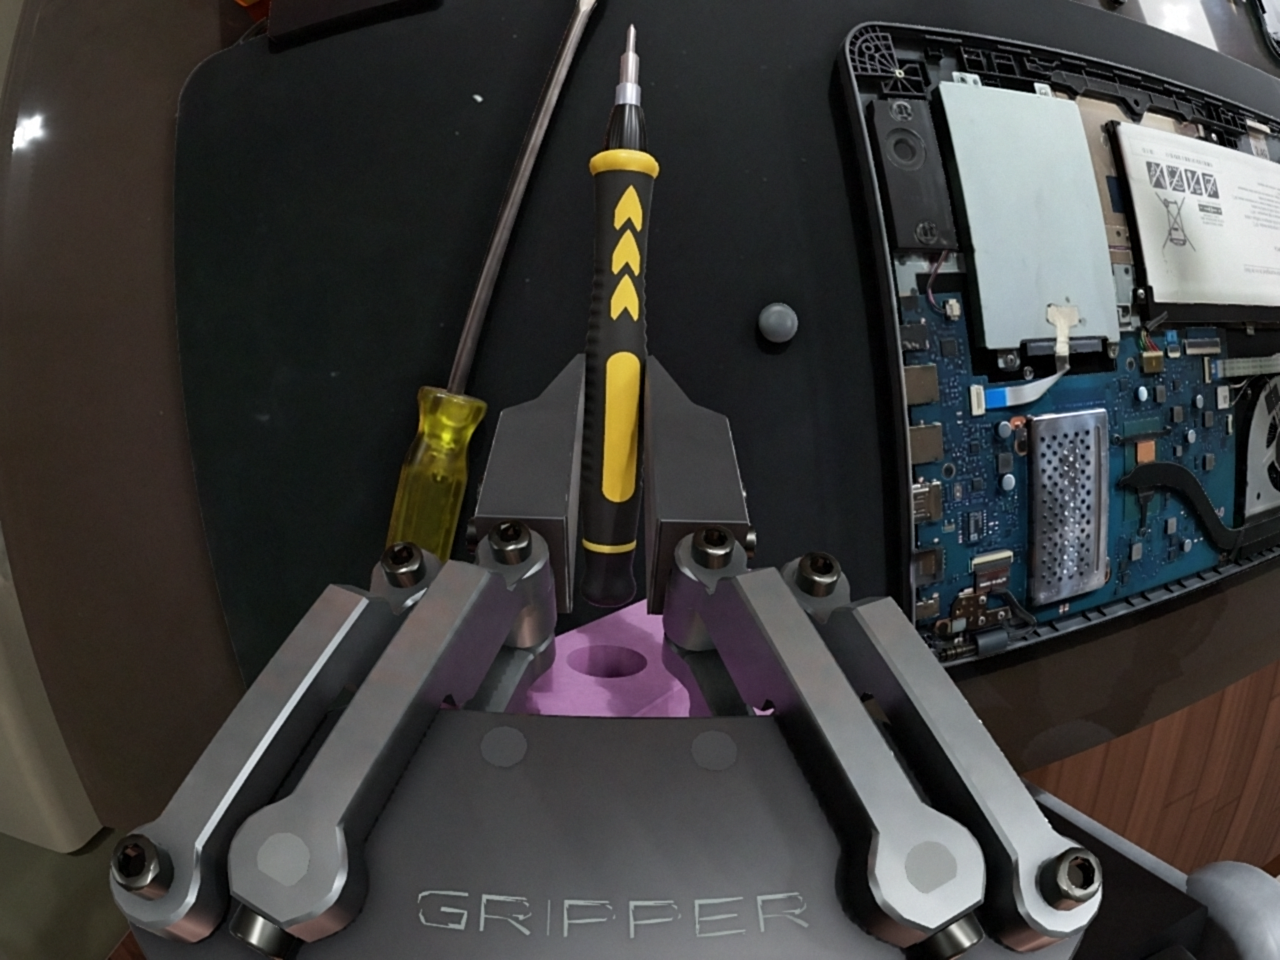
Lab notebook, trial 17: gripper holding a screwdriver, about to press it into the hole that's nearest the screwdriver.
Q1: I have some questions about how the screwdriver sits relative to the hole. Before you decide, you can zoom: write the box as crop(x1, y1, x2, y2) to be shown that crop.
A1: crop(430, 370, 790, 730)
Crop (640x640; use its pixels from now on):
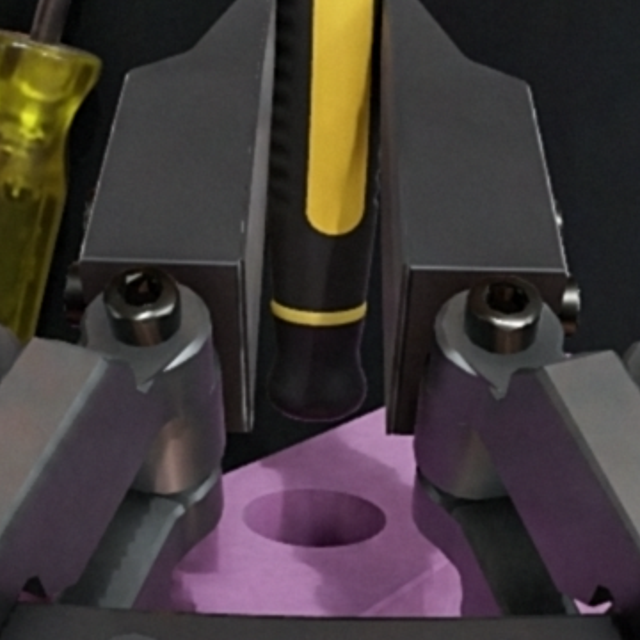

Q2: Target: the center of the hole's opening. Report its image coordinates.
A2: (314, 516)

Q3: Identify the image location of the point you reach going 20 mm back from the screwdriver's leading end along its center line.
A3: (320, 260)

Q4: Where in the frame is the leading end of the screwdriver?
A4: (315, 408)

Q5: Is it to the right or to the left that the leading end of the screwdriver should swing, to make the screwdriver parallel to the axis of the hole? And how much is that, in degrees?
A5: 1° left

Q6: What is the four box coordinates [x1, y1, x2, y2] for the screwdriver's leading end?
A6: [268, 391, 362, 427]

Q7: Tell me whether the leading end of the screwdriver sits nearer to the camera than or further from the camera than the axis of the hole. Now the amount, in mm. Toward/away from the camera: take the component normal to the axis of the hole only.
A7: 9.8 mm further

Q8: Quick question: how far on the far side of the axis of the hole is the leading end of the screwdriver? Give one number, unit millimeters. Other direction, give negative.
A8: 9.8

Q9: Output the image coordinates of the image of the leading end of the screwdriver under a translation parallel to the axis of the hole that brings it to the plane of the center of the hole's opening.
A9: (312, 487)

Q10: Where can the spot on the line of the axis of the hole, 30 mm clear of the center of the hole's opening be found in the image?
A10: (323, 282)

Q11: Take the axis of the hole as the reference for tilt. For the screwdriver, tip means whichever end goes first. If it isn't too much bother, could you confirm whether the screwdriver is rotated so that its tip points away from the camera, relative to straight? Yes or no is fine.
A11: Yes

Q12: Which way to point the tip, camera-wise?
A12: Toward the camera.

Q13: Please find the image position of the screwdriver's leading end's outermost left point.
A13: (268, 406)

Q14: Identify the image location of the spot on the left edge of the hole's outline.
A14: (241, 513)

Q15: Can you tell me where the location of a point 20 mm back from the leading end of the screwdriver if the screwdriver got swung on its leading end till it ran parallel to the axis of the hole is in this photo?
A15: (322, 257)
